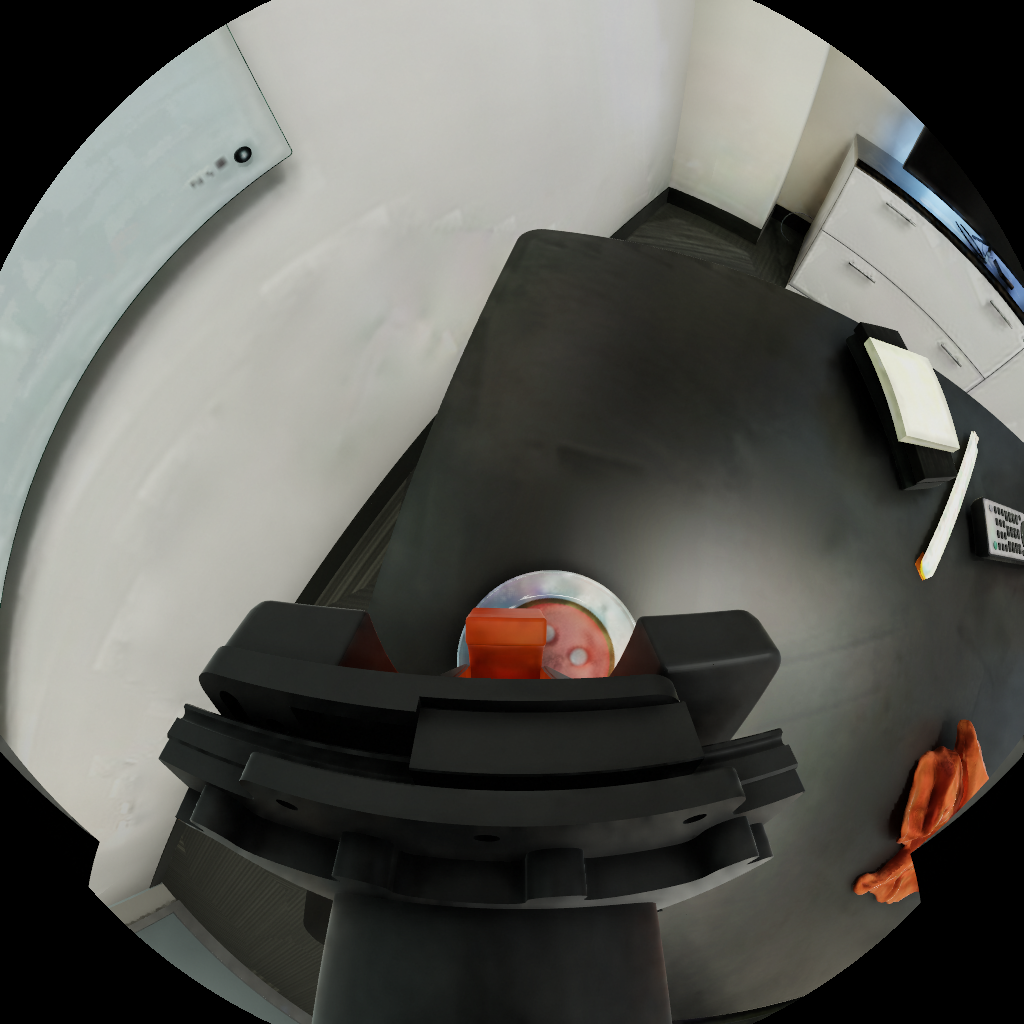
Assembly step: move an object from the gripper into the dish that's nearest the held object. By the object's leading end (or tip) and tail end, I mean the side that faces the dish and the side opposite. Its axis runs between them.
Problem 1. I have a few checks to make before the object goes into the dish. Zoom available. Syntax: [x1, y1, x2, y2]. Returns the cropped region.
[330, 410, 820, 900]
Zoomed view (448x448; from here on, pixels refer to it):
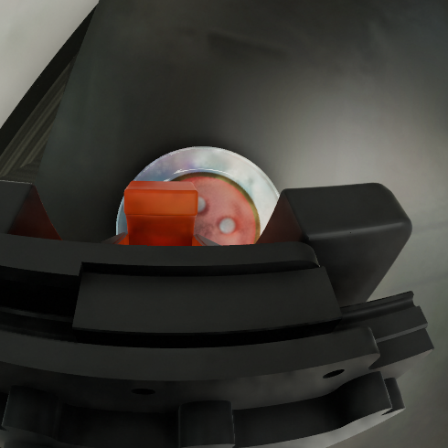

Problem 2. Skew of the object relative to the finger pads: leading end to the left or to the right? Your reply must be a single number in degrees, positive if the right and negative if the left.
0

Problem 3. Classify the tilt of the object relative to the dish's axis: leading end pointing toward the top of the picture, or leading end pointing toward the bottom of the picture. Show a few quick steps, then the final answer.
Leading end at (160,241)
10 mm back along its center line: (160,247)
If it were straight, that would be at (157,244)
The difference has a component of 3.1 px toward the bottom of the picture
At about 2.09 px/mm, that's 3.1 / 2.09 = 1.5 mm
Its tail end leans asin(1.5 / 10) = 9° that way, so its leading end points toward the top of the picture
Answer: Up

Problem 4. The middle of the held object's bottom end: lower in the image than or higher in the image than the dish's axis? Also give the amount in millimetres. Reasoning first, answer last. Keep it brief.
Leading end at (160,241), dish at (200,232)
Gap along the axis ≈ 7.2 mm
Pushed straight in, it lands at (162,239)
Its miss has a component of 7.5 px toward the bottom of the picture
Scale that way ≈ 1.92 px/mm
Offset = 7.5 / 1.92 = 3.9 mm
Answer: Lower, 3.9 mm

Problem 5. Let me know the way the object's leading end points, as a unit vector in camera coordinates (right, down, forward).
[-0.01, 0.12, 0.99]

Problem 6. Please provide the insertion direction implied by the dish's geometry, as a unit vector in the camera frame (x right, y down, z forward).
[0.11, 0.26, 0.96]

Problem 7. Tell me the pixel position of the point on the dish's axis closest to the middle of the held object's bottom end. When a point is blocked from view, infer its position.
(200,233)
